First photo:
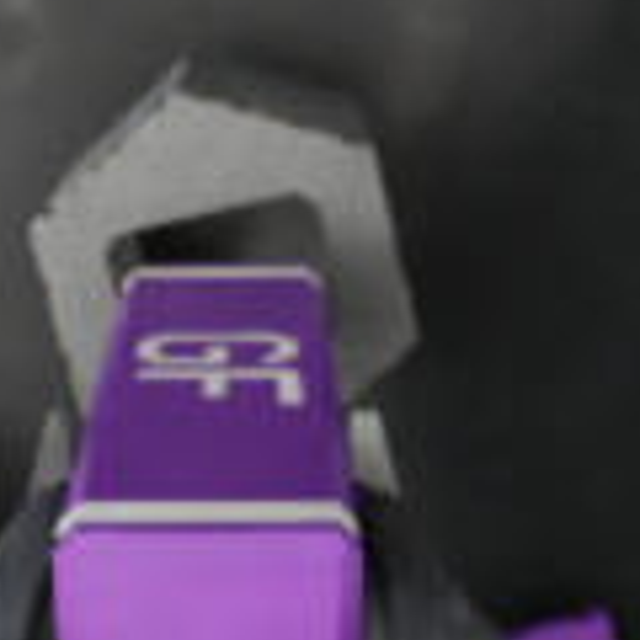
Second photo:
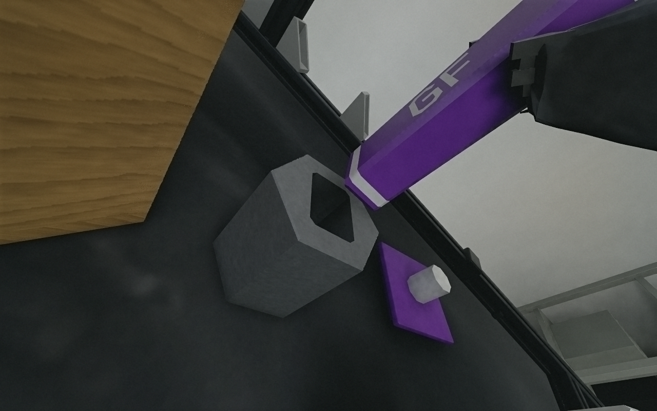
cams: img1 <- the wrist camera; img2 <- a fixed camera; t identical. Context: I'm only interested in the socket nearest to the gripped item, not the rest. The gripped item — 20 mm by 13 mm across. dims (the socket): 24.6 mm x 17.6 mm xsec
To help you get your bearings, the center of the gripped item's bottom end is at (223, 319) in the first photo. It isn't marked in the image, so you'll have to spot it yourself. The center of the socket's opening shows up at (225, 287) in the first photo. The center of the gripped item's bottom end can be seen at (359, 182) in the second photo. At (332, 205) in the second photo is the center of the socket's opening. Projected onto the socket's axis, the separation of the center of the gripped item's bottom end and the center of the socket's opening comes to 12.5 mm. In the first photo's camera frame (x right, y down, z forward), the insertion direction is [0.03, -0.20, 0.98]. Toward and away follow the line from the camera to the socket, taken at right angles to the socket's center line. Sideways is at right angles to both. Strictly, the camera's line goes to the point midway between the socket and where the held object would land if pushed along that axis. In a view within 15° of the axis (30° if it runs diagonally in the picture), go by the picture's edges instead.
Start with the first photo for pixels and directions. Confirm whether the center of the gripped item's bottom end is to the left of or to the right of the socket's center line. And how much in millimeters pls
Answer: 0.1 mm right
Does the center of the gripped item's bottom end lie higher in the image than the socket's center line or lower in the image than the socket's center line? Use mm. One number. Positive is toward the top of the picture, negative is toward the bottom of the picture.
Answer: -0.3
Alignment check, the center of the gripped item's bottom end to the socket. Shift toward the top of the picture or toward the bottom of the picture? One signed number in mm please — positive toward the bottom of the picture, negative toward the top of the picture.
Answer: -0.3
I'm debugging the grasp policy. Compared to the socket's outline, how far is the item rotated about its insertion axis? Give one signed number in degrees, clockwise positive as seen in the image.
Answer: 13.4°
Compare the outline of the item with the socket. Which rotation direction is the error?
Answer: Clockwise
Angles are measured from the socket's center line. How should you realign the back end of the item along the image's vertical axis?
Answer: Tilt it up
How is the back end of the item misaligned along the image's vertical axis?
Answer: Tilted down
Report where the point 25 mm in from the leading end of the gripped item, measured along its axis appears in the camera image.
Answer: (218, 408)
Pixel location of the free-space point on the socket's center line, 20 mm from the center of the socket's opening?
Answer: (220, 337)
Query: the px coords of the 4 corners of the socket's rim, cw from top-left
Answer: (99, 238), (313, 187), (348, 335), (139, 383)
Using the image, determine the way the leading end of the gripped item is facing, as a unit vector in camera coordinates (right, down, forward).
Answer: [0.02, -0.25, 0.97]
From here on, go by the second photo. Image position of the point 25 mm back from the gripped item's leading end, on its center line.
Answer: (431, 125)
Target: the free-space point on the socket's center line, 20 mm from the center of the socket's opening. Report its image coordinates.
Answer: (377, 166)
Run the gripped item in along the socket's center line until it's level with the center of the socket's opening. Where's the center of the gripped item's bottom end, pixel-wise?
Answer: (333, 205)
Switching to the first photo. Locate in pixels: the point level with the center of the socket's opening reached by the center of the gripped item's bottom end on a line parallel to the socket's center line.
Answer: (225, 289)
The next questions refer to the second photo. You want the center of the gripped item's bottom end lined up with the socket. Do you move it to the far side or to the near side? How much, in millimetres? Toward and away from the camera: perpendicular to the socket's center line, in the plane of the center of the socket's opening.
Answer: 0.2 mm to the near side
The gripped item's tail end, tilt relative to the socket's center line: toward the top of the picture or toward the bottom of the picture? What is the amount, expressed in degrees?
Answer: 2.4° down
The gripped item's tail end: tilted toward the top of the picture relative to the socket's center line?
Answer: no
